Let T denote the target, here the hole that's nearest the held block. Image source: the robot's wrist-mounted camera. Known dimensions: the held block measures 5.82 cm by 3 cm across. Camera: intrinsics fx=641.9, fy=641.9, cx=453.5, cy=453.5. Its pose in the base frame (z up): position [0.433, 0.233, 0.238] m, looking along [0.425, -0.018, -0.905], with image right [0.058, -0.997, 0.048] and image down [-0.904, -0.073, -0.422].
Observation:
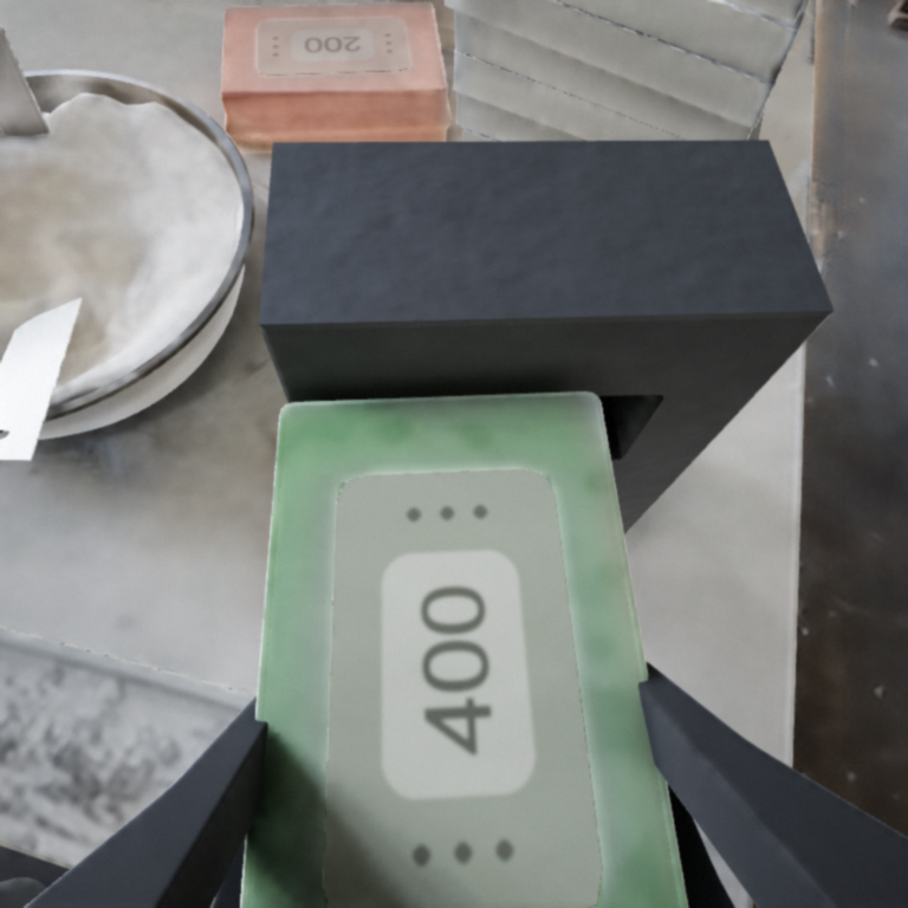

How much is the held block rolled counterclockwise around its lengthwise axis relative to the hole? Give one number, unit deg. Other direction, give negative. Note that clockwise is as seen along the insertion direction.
2
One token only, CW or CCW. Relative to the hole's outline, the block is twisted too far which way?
CCW
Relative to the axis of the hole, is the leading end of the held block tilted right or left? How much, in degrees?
right, 1°
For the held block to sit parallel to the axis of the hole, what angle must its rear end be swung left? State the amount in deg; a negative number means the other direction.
-1
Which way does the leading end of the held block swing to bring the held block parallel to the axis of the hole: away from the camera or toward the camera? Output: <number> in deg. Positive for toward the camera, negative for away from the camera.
1
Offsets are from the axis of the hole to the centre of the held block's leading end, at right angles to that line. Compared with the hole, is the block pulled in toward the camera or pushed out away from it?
Pulled in
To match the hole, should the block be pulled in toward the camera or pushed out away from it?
Pushed out
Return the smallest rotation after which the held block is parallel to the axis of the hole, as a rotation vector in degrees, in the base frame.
[0, -1, 1]
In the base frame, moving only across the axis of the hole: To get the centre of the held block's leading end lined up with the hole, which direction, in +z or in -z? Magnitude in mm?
-z, 11.2 mm
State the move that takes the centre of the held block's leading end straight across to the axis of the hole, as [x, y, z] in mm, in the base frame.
[1.9, -15.7, -11.2]
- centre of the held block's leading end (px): (441, 431)
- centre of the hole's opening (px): (510, 434)
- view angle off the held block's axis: 62°
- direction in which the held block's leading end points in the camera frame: [-0.05, -0.90, 0.44]
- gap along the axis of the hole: 4.4 mm
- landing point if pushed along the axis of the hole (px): (440, 412)
